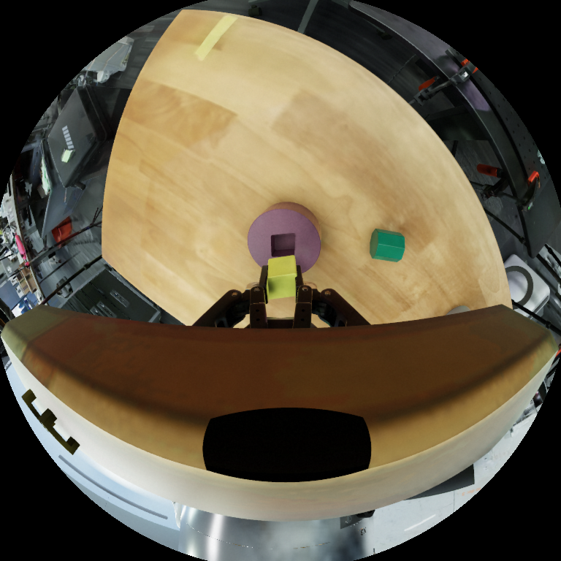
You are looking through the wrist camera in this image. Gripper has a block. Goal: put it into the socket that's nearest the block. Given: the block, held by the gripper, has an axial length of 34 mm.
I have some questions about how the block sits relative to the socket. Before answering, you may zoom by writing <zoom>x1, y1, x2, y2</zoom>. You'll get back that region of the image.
<zoom>230, 200, 330, 300</zoom>
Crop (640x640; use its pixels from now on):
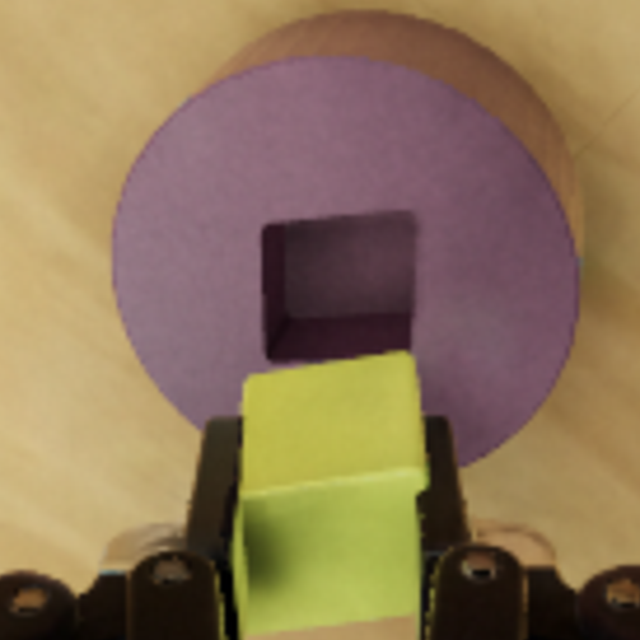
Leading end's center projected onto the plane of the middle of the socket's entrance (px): (362, 341)
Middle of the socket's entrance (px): (338, 289)
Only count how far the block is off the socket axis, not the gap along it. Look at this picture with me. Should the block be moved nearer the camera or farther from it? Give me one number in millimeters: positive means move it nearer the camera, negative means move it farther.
+8.7 mm
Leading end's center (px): (329, 432)
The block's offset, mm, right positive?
8.0 mm
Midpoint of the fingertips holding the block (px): (329, 463)
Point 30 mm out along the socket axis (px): (306, 361)
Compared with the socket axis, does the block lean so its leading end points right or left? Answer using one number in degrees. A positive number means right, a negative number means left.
-10
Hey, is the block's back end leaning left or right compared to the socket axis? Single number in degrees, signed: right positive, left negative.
10
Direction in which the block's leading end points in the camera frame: [0.01, -0.60, 0.80]
